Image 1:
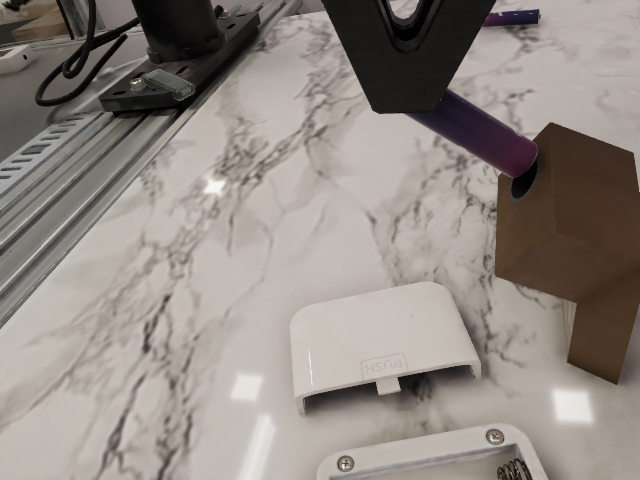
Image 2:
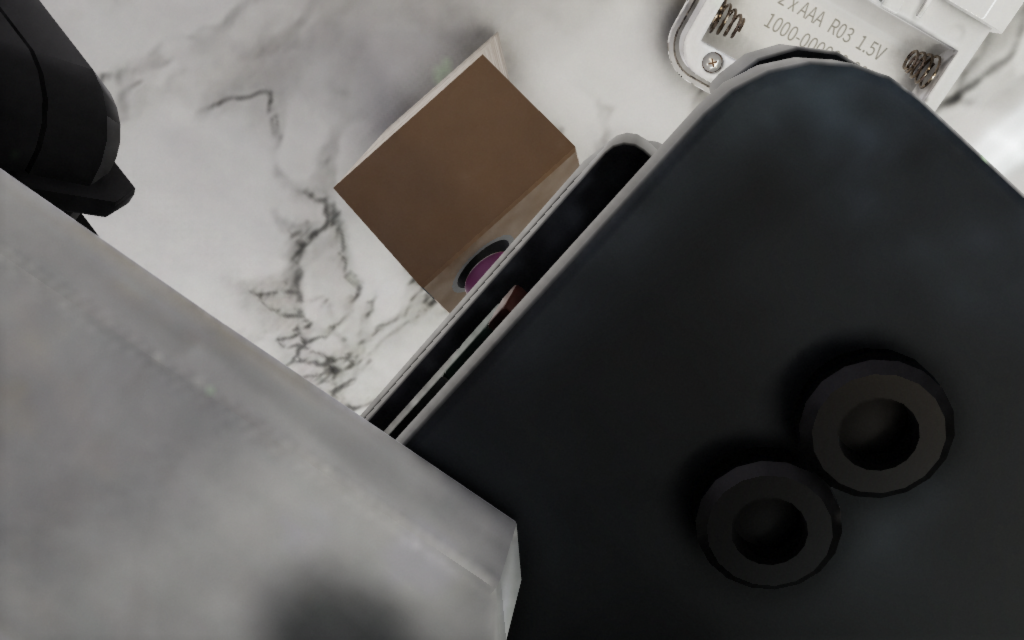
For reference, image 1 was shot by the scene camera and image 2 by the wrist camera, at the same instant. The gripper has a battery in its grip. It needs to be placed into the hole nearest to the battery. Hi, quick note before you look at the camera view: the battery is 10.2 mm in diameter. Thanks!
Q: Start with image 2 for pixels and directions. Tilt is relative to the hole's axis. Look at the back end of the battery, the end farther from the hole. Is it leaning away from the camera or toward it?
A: Toward it
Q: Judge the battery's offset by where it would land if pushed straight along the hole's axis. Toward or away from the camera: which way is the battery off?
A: Toward the camera
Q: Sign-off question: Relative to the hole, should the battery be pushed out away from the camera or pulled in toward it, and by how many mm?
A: Out away from the camera, 4.8 mm
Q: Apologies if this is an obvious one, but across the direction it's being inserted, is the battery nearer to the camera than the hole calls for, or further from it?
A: nearer
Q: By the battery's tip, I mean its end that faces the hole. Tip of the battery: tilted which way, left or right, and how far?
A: 2.1° to the right
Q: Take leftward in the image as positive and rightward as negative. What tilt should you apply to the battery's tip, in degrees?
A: 2.1°
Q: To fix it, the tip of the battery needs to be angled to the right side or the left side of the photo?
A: It needs to be angled to the left side.
